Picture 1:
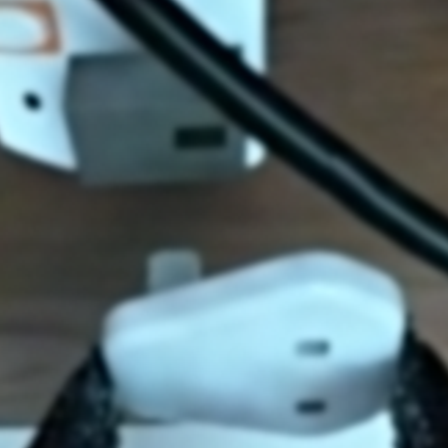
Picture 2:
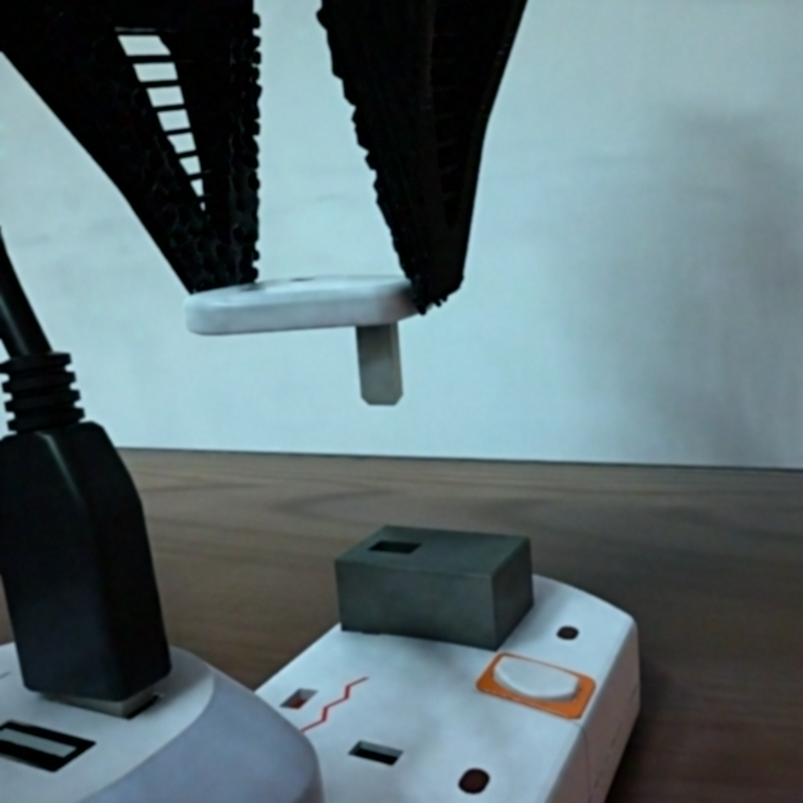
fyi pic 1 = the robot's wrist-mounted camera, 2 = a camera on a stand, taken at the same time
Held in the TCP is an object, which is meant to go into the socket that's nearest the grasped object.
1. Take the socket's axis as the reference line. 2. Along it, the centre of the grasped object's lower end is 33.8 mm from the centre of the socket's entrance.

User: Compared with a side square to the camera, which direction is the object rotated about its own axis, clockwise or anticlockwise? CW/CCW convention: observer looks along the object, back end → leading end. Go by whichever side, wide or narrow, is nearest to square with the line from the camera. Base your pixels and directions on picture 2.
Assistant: Clockwise
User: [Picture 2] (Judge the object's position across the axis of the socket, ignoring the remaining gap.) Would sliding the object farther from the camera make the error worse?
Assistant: No
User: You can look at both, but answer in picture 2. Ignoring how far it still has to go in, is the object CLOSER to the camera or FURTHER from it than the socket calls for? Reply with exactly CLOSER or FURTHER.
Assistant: CLOSER
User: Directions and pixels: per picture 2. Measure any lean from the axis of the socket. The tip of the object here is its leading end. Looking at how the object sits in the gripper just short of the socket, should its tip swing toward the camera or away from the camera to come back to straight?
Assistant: Its tip should swing 3° toward the camera.
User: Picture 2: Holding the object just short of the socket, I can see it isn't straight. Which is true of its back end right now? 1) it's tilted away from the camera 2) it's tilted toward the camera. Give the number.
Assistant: 2
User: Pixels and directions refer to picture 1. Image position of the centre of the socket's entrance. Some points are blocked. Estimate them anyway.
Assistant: (200, 137)
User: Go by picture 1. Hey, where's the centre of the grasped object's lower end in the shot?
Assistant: (175, 254)
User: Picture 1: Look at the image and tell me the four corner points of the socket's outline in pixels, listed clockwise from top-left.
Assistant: (172, 127), (226, 125), (227, 147), (174, 149)
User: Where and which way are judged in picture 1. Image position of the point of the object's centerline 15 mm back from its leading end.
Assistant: (172, 328)
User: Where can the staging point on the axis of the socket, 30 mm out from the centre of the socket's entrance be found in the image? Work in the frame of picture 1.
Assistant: (202, 260)
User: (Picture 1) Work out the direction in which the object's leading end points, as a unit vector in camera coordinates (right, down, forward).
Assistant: [0.00, -0.82, 0.58]
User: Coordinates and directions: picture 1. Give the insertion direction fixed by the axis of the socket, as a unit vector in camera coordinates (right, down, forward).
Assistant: [-0.03, -0.84, 0.54]
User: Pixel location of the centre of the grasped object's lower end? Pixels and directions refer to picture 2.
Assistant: (382, 404)
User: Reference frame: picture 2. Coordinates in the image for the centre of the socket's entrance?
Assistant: (394, 547)
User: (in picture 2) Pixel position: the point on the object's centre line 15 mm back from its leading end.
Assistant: (377, 332)
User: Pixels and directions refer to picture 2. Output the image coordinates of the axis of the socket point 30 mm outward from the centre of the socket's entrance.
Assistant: (383, 415)
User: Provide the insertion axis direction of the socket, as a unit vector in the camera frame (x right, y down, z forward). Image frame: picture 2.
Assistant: [0.08, 0.98, 0.16]
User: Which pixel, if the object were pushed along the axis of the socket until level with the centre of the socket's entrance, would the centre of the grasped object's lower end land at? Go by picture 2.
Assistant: (396, 561)
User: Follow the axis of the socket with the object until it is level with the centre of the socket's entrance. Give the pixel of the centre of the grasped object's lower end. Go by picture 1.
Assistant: (175, 111)
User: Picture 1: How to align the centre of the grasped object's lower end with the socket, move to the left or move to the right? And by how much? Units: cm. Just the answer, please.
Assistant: 0.48 cm right
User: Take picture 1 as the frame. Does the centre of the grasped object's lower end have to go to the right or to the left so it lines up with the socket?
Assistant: Right
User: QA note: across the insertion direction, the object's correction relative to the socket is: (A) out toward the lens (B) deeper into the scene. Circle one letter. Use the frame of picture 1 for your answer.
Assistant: B
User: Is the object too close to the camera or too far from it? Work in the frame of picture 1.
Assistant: Too close
